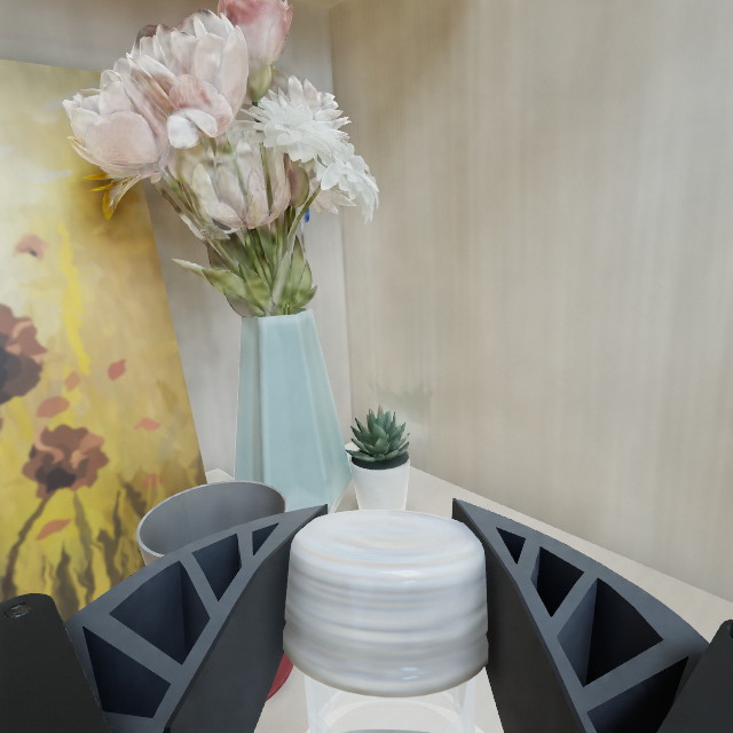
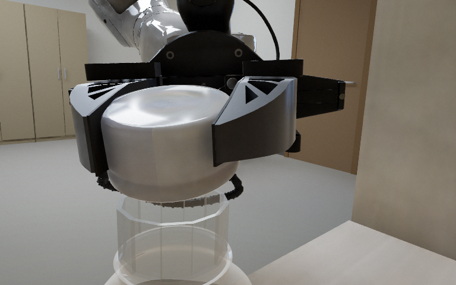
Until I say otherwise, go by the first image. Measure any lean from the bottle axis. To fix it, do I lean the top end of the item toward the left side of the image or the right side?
Left side
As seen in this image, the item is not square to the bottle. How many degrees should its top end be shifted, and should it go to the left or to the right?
3.9 degrees, to the left
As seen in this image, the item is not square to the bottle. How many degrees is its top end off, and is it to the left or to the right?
3.9 degrees, to the right
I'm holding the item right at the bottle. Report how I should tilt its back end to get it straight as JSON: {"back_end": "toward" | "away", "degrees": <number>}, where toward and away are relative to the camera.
{"back_end": "toward", "degrees": 16.3}
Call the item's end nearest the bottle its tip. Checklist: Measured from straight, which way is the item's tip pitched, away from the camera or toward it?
The tip is pitched 16.3° toward the camera.
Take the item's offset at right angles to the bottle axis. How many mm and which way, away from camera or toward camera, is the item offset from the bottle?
1.9 mm toward the camera.
